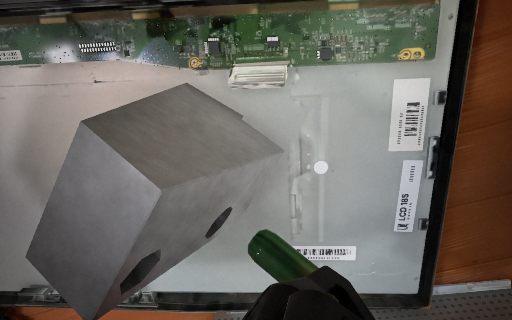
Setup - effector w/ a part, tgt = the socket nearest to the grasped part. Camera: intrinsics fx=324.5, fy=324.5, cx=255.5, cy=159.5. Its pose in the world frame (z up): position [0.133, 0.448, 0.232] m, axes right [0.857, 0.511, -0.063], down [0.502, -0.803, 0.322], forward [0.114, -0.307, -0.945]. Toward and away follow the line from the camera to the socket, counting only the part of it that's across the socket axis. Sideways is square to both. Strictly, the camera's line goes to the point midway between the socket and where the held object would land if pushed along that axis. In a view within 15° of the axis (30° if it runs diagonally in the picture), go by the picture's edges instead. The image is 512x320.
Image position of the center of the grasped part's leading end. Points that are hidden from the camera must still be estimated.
(252, 237)
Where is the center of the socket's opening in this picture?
(219, 222)
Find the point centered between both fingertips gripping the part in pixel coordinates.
(323, 290)
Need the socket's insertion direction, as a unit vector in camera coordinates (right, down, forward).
[-0.78, -0.58, 0.24]
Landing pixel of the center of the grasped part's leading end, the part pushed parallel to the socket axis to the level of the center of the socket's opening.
(224, 214)
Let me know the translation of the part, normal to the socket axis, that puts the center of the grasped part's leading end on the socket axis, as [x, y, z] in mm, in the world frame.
[-0.1, -6.0, 0.1]
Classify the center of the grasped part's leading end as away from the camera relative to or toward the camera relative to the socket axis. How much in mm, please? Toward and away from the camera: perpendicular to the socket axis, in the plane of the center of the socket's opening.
Can't tell exactly from this view: probably between 6.0 mm toward and 5.0 mm away. I'd look again from closer, or from another side.
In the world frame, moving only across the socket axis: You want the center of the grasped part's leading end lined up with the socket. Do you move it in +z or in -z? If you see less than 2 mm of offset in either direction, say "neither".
neither
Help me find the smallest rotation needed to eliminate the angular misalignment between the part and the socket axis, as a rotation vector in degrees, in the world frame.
[0, -2, 0]
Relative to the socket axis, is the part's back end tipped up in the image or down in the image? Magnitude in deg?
0°
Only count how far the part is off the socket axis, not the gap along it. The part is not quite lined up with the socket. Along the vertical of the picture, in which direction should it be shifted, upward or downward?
Downward
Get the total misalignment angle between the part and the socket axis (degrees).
2°
